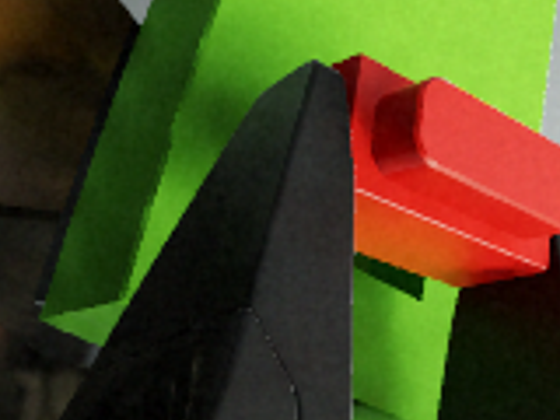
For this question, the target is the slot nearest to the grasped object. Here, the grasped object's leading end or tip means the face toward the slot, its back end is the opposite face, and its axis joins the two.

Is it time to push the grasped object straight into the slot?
No. Twist the grasped object 6.9 degrees clockwise, as seen from its back end. Shift the grasped object 8.8 mm farther from the camera. Then guide it straight in.

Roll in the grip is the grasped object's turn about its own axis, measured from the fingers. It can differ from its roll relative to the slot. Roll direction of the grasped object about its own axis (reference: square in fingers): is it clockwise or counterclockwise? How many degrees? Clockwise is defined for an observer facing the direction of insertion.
Counterclockwise, 2.5 degrees

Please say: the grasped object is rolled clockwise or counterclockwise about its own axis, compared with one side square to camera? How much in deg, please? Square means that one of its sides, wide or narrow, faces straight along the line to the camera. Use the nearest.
Clockwise, 29.8 degrees

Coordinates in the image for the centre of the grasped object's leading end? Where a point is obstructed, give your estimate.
(369, 196)

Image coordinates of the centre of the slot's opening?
(345, 201)

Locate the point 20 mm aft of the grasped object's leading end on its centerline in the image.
(495, 161)

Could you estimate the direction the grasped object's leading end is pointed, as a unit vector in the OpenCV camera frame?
[-0.73, 0.20, 0.65]

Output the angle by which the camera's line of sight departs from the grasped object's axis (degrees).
43.6 degrees

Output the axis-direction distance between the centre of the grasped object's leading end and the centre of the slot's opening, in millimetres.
13.4 mm

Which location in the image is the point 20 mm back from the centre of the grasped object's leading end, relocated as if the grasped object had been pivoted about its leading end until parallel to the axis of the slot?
(497, 159)

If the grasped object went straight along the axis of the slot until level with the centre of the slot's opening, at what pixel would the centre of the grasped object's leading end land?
(299, 216)

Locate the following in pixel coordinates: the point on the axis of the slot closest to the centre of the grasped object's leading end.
(416, 180)
